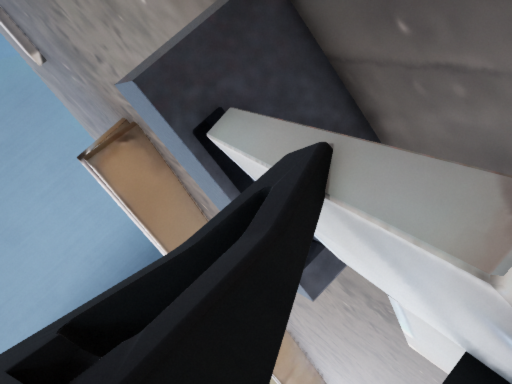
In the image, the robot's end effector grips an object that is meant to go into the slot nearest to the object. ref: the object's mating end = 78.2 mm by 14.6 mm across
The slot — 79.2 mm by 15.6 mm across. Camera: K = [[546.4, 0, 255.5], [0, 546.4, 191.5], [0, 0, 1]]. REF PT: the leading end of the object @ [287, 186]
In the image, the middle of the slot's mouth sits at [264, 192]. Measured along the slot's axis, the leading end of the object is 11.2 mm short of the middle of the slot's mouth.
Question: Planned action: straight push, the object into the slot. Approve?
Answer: No. Tilt the object's tail end 6 degrees up in the image and 7 degrees farther from the camera, pivoting on its leading end. Twist it 8 degrees clockwise, as seen from its tail end. Shift the object 5 mm down in the image and 4 mm closer to the camera. Then guide it straight in.
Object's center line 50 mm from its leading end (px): [342, 216]
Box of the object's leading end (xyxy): [204, 105, 360, 257]
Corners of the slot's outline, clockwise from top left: [191, 131], [220, 105], [326, 245], [302, 270]
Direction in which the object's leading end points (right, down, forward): [-0.29, -0.20, 0.94]
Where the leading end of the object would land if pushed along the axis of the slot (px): [274, 183]
